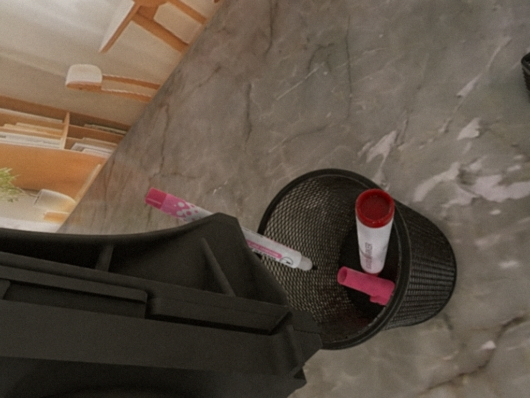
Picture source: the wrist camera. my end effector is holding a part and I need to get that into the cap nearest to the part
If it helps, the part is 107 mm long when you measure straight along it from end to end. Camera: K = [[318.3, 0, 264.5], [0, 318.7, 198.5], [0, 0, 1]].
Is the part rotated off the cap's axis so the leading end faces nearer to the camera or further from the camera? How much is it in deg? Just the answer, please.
further, 1 deg
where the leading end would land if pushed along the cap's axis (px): (341, 277)
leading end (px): (317, 269)
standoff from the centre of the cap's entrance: 17.4 mm
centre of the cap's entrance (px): (342, 275)
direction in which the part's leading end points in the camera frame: [0.86, 0.42, 0.28]

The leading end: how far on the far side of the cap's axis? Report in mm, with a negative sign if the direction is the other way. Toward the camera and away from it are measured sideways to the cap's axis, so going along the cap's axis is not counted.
-0.1
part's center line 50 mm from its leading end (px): (245, 237)

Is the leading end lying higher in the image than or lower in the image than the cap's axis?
lower
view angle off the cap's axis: 57 deg

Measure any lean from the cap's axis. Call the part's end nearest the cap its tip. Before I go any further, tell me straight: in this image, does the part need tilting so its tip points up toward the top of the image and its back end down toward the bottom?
Yes

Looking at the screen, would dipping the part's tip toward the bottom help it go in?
No
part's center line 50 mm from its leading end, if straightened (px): (242, 243)
